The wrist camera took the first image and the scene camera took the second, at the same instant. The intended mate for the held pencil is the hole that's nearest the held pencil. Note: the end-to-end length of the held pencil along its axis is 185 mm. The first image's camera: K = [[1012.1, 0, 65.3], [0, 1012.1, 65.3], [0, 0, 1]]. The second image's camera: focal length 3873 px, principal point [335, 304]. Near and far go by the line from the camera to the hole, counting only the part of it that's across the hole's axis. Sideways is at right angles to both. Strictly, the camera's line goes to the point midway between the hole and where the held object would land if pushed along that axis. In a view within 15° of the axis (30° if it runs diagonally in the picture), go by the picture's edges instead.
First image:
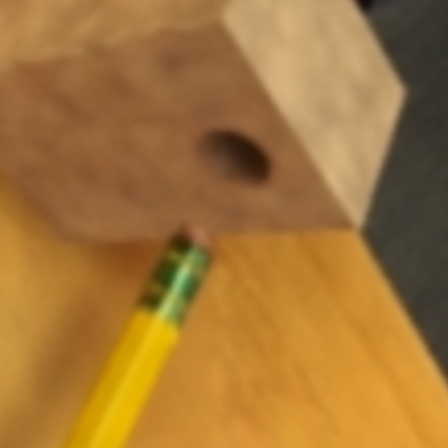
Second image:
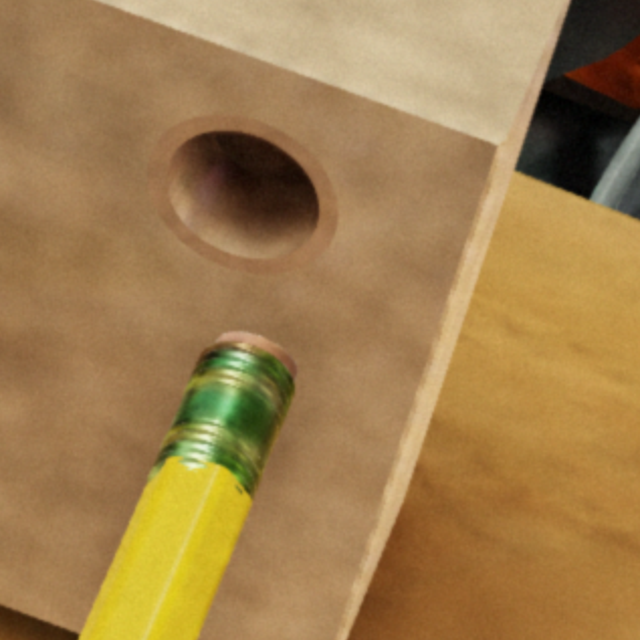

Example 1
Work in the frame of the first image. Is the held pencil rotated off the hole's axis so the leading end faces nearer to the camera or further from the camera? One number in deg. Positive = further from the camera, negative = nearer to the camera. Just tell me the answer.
-4
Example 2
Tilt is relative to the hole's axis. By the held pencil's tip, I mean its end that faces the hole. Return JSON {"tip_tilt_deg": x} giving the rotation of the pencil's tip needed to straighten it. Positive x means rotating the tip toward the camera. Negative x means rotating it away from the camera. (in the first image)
{"tip_tilt_deg": -4}
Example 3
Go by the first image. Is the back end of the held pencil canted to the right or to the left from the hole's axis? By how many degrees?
Left, 2°
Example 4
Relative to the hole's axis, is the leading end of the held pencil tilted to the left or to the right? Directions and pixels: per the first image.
Right
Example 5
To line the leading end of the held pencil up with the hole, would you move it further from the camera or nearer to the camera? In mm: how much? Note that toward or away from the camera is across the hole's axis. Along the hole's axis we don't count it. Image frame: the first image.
Nearer, 9 mm
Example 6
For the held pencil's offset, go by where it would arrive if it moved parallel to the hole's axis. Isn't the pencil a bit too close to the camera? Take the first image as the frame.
No
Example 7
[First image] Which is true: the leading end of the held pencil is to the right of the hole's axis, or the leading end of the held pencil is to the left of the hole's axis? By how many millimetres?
0 mm
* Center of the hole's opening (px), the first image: [233, 158]
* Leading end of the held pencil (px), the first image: [199, 232]
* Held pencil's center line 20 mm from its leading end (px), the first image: [150, 328]
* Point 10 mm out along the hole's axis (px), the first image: [214, 201]
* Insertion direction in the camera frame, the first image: [0.43, -0.67, 0.61]
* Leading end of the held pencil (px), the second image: [259, 349]
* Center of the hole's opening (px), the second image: [242, 195]
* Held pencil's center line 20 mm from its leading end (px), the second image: [193, 507]
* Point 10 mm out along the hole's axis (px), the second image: [209, 260]
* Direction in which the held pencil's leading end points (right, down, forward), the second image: [0.26, -0.64, 0.73]
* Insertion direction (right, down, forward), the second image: [0.26, -0.57, 0.78]
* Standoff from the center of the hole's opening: 11 mm
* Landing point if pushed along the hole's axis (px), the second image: [294, 277]
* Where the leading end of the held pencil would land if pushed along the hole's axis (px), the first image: [220, 185]
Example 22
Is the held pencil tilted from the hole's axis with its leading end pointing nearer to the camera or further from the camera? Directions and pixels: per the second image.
Nearer
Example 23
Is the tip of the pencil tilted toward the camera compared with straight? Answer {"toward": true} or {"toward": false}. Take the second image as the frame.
{"toward": true}
